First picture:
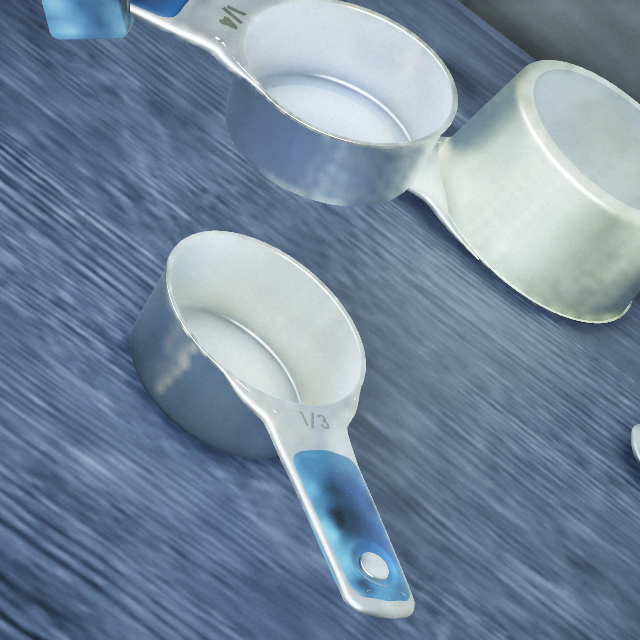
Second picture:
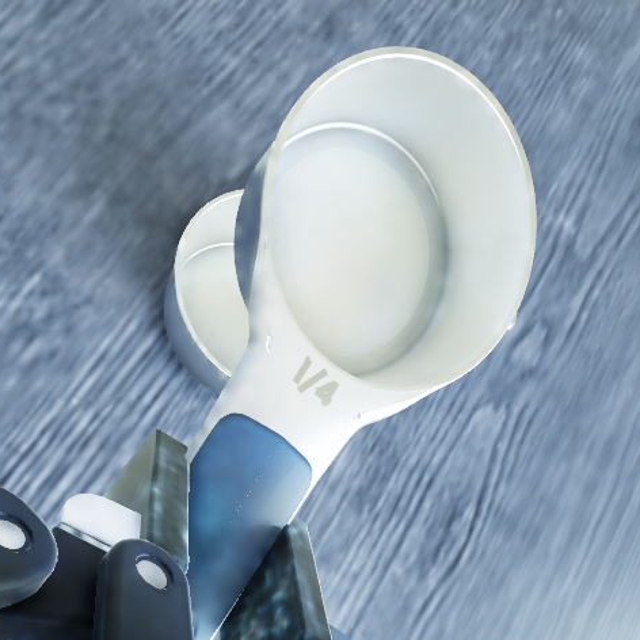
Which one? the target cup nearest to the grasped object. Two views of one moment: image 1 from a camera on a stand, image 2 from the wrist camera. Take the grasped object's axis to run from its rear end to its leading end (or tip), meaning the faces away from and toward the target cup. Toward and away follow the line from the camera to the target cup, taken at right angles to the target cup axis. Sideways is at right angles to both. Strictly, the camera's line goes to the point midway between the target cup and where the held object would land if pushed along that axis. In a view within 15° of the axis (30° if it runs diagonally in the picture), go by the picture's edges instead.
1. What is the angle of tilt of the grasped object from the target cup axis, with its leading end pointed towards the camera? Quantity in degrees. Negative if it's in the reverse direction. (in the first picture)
-7

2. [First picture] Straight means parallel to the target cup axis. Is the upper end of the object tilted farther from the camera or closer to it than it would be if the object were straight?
closer

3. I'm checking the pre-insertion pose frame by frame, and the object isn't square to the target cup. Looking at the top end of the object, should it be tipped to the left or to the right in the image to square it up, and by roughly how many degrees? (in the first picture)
To the right, about 13°

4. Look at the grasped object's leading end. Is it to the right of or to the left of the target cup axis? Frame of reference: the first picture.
left

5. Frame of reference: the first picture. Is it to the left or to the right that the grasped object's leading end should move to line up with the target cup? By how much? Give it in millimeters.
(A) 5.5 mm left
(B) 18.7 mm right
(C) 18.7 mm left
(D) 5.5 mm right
B
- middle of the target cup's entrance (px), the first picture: (267, 317)
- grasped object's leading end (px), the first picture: (321, 140)
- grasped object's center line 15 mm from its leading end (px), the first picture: (338, 98)
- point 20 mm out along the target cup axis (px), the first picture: (305, 271)
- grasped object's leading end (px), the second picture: (345, 256)
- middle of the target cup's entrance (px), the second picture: (274, 291)
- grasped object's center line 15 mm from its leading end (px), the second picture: (382, 242)
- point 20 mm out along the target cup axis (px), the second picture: (303, 264)
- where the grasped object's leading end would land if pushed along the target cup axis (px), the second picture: (247, 337)
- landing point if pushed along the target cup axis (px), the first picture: (212, 280)
